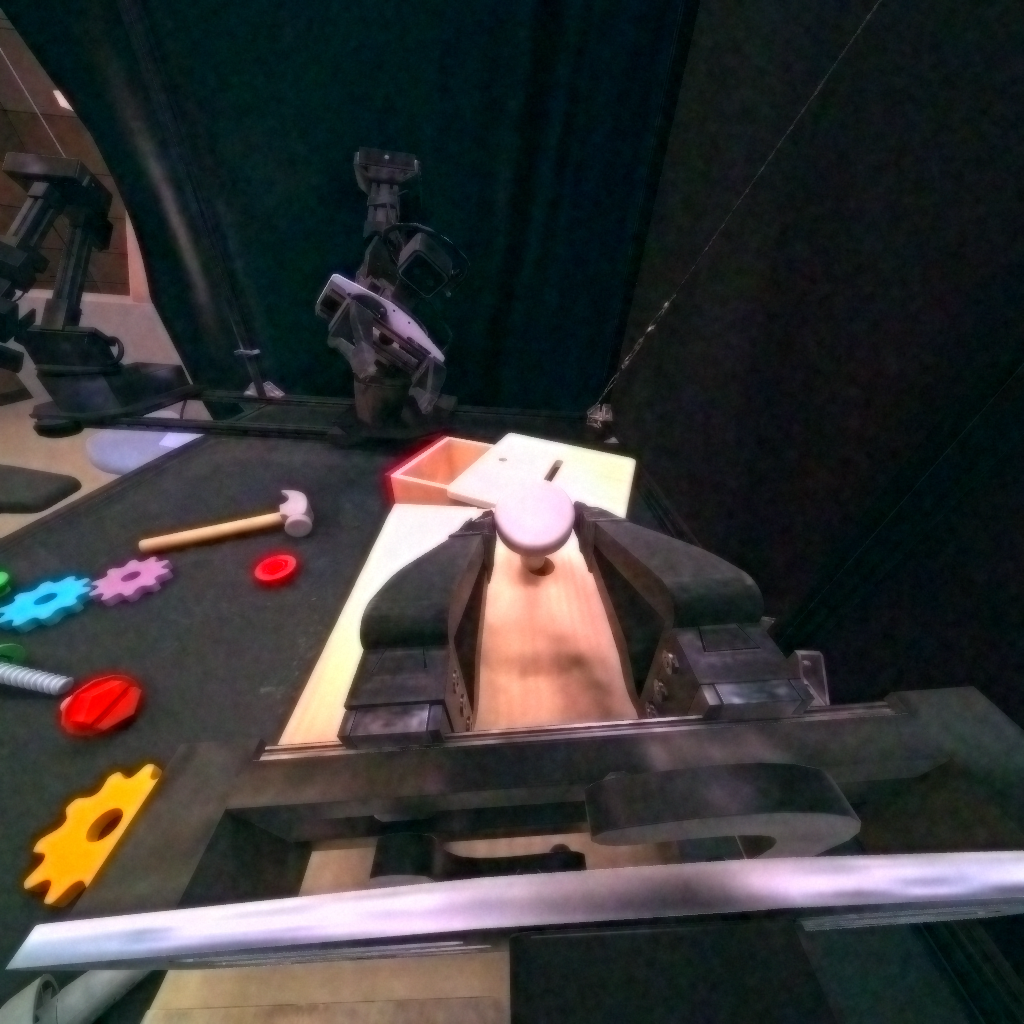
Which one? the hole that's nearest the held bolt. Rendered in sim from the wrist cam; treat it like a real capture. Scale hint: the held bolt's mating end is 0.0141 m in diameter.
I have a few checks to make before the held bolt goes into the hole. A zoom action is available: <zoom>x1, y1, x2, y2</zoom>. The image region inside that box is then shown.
<zoom>450, 460, 600, 610</zoom>
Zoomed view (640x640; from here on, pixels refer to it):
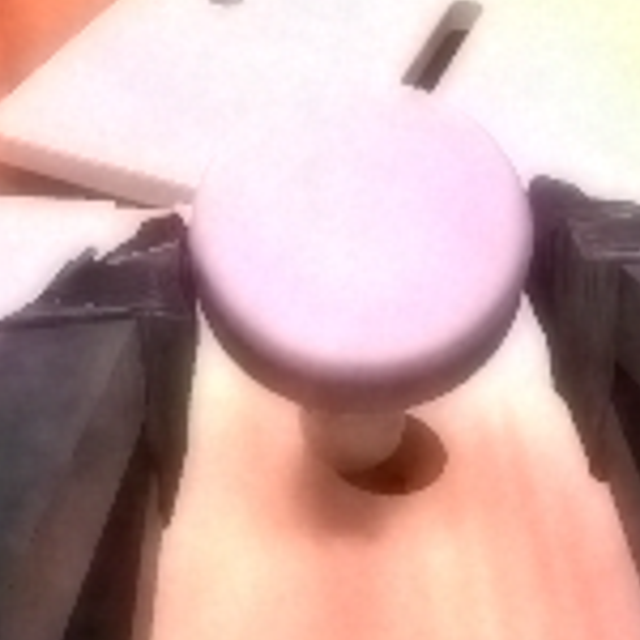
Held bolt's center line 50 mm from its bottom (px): [359, 242]
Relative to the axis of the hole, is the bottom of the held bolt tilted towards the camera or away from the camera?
Away
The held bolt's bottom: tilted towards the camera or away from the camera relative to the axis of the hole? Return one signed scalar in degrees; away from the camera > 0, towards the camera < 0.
27
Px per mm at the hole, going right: 7.6
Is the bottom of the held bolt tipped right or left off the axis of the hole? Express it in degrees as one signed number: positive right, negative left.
1
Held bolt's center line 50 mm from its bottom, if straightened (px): [396, 87]
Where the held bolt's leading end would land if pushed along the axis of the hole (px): [347, 447]
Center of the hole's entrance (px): [385, 450]
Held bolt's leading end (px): [351, 421]
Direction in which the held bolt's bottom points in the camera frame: [0.04, 0.48, 0.88]
